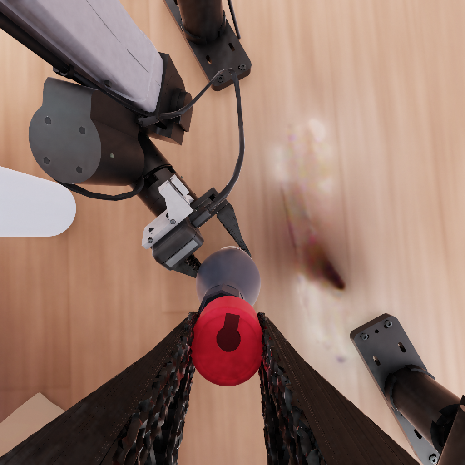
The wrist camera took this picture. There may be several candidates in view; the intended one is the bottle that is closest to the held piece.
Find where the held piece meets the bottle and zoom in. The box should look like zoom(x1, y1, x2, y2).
zoom(150, 240, 290, 380)
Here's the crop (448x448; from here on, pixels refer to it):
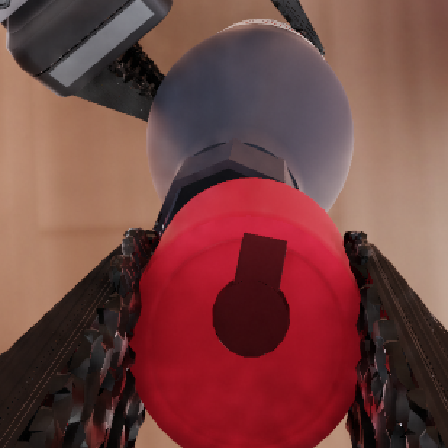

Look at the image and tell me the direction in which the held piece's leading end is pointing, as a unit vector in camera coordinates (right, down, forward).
[0.02, 0.08, 1.00]

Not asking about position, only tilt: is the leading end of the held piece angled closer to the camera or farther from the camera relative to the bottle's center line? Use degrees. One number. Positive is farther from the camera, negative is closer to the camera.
2

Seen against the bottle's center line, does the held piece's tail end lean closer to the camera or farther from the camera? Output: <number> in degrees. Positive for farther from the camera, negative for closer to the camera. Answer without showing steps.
-2

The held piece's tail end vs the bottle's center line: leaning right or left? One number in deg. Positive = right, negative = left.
0

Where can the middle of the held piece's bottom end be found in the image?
[252, 278]

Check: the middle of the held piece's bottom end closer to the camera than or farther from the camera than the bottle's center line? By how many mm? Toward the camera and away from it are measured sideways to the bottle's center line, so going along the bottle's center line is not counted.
4 mm farther

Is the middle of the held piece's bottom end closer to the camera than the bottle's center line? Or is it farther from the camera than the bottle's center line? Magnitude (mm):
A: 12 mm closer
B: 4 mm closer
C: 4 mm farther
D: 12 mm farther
C

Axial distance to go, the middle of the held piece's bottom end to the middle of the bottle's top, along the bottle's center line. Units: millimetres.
3 mm

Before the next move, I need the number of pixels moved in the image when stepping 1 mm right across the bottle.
6.0

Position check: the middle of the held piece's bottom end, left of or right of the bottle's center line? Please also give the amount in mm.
5 mm right

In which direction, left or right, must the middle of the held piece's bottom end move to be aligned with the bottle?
left

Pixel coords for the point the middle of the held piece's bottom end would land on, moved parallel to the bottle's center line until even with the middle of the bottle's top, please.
[253, 270]
